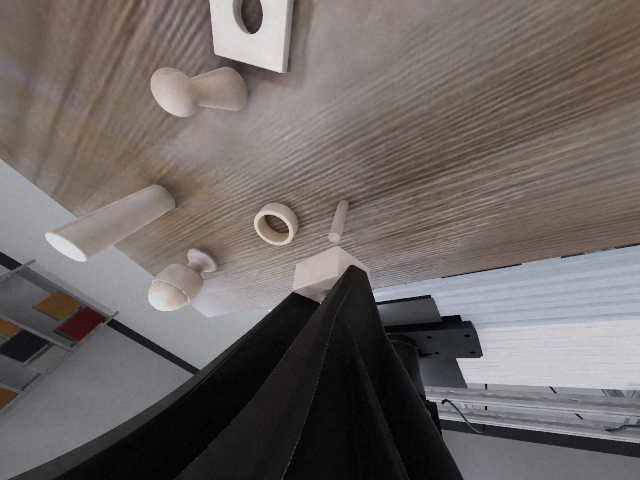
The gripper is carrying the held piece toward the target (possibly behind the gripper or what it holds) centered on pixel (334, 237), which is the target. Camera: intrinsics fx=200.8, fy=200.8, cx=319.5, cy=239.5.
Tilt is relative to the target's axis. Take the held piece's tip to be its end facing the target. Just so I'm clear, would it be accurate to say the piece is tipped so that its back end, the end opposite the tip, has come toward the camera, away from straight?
No
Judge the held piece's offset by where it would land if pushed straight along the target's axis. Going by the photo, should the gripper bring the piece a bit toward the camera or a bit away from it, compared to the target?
A bit away from the camera, 6.0 mm.
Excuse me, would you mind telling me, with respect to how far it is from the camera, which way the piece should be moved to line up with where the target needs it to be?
Farther from the camera
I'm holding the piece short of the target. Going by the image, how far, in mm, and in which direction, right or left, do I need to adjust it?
3.6 mm, left
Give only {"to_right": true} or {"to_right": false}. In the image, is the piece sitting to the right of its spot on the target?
{"to_right": true}
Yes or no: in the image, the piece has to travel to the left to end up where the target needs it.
Yes
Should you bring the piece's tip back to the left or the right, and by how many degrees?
The right, 11°
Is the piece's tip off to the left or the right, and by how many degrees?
The left, 11°
